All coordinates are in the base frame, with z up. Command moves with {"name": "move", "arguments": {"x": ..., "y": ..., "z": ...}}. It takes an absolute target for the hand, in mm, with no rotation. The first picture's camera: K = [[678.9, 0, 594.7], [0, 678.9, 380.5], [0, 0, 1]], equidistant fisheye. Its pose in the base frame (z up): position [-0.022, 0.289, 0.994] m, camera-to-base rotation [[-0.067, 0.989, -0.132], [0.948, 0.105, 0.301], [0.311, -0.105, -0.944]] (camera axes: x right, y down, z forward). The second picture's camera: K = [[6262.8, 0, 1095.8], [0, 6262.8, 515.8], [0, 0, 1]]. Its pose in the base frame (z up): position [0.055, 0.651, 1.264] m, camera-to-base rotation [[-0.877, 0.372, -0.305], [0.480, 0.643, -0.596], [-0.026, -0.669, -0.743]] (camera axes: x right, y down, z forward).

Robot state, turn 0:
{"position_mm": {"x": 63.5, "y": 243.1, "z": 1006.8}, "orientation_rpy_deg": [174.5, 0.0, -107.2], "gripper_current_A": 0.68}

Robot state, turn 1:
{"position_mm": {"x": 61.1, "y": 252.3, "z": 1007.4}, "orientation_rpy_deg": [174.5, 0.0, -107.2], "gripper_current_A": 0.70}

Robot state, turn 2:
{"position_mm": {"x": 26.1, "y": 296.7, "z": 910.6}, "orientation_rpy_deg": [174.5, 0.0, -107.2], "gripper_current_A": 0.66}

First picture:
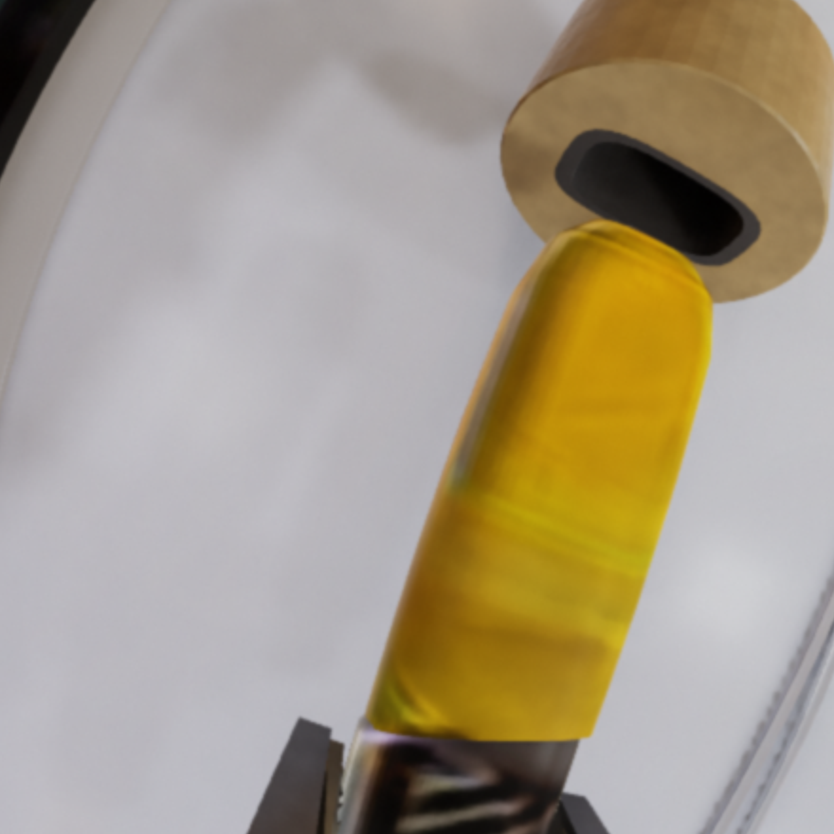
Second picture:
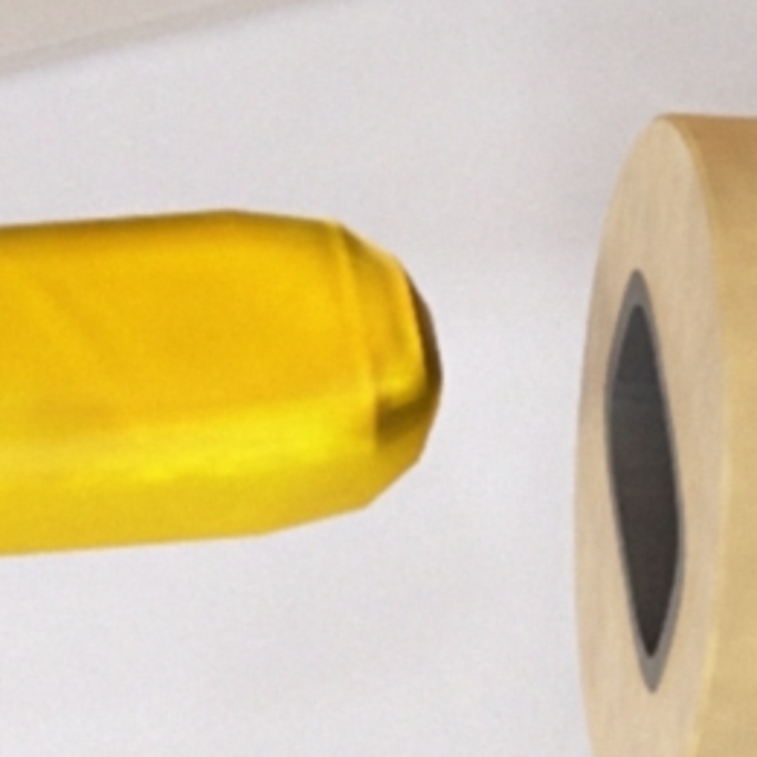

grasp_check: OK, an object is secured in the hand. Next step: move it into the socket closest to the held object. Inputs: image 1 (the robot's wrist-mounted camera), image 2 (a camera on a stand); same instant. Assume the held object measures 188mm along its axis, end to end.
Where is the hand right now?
{"x": 26.1, "y": 296.7, "z": 910.6}
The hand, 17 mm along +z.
{"name": "move", "arguments": {"x": 26.1, "y": 296.7, "z": 927.6}}
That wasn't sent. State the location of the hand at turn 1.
{"x": 61.1, "y": 252.3, "z": 1007.4}
